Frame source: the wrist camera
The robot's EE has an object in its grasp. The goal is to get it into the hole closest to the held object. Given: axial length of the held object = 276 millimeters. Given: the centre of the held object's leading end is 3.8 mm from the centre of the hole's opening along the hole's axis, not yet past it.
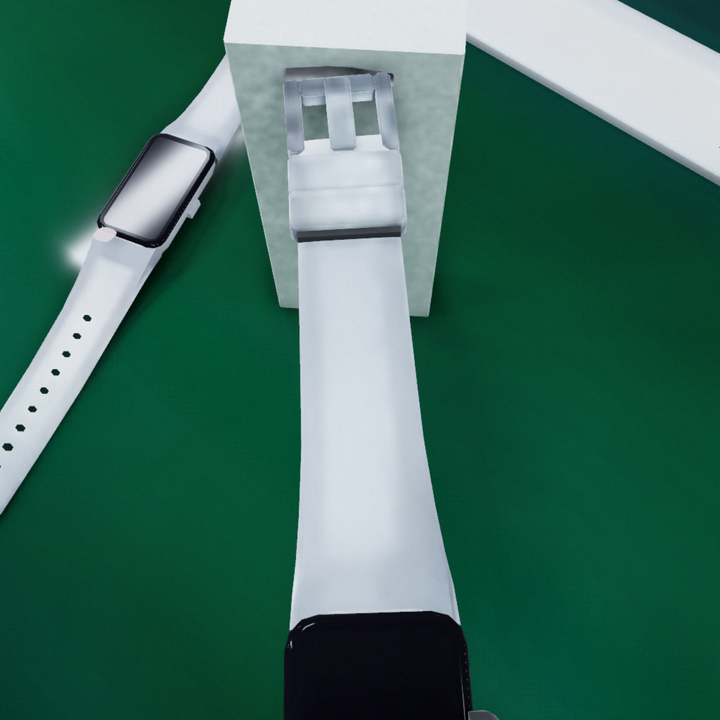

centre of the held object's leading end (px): [337, 77]
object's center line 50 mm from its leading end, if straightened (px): [309, 305]
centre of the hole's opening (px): [338, 75]
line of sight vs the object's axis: 46.6°
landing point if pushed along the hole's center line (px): [339, 62]
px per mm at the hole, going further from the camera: 3.7
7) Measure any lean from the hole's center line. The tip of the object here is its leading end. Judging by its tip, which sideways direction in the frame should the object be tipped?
Right
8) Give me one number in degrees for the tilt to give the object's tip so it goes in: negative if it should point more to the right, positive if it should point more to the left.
-7.4°
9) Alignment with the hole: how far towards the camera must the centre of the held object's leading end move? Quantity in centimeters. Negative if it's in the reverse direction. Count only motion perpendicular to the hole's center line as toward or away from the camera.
-0.35
